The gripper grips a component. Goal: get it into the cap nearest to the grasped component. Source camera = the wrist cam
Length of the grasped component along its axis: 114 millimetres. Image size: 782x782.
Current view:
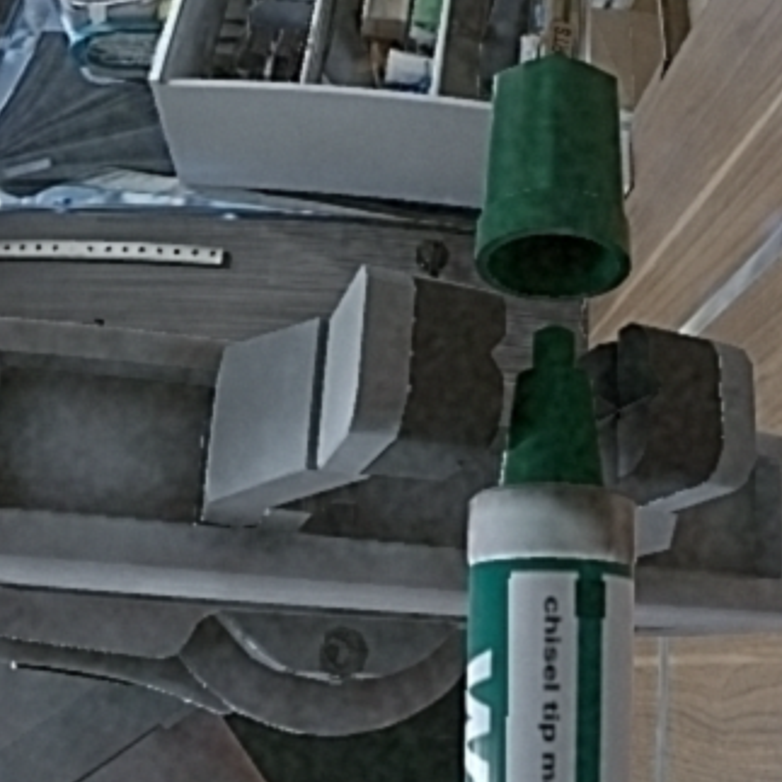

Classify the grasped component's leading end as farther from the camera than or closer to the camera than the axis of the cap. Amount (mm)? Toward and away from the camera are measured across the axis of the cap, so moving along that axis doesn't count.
2 mm closer

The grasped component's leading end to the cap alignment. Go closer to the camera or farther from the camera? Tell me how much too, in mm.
2 mm farther

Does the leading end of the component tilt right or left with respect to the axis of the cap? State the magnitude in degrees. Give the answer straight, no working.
1° left
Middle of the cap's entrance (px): (553, 267)
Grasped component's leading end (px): (553, 318)
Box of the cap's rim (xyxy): [487, 233, 619, 296]
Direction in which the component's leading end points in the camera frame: [0.02, -0.99, 0.12]
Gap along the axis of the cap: 8 mm
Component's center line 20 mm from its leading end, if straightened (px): (550, 498)
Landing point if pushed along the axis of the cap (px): (555, 257)
